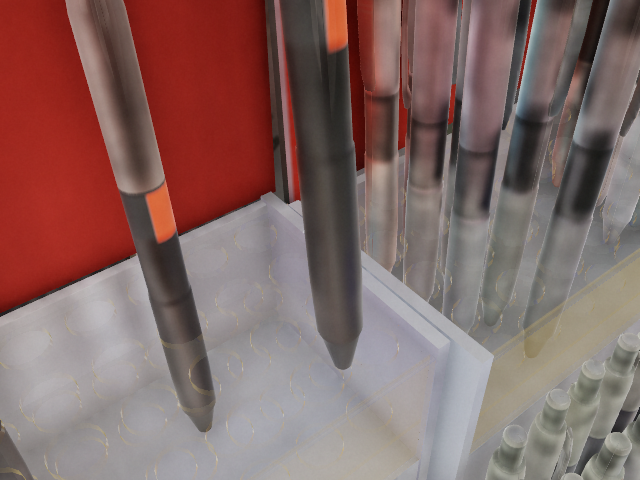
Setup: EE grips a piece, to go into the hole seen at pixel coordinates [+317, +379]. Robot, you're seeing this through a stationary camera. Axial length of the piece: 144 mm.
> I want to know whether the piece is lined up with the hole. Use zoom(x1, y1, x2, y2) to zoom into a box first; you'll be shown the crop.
zoom(220, 260, 410, 450)
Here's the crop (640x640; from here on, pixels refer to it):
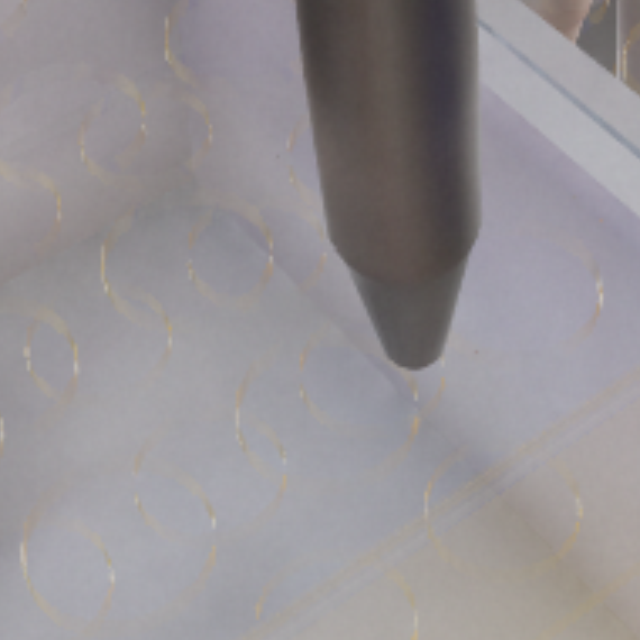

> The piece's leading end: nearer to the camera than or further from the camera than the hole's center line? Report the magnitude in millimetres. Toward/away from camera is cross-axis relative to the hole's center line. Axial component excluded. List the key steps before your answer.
Leading end at (415, 357), hole at (327, 402)
Gap along the axis ≈ 3.4 mm
Pushed straight in, it lands at (415, 387)
Its miss has a component of 15.5 px further from the camera
Scale that way ≈ 11.87 px/mm
Offset = 15.5 / 11.87 = 1.3 mm
Answer: further, 1.3 mm

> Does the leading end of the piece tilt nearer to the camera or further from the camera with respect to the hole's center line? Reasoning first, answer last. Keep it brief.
If it were straight, the piece would be seen about 37° from end-on
It's seen about 41° from end-on
Its upper end leans 41 - 37 = 4° further from the camera, so its leading end points nearer to the camera
Answer: nearer

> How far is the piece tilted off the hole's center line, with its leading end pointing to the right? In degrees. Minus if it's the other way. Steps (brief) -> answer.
Leading end at (415, 357)
30 mm back along its center line: (388, 27)
If it were straight, that would be at (423, 49)
The difference has a component of 34.3 px to the left
At about 16.7 px/mm, that's 34.3 / 16.7 = 2.1 mm
Its upper end leans asin(2.1 / 30) = 4° that way, so its leading end points to the right
Answer: 4

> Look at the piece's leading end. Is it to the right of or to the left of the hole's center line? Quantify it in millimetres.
right, 6.1 mm

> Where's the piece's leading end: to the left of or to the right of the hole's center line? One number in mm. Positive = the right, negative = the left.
6.1

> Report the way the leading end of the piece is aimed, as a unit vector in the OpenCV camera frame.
[0.08, 0.79, 0.61]

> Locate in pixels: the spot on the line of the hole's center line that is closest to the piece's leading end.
(326, 372)
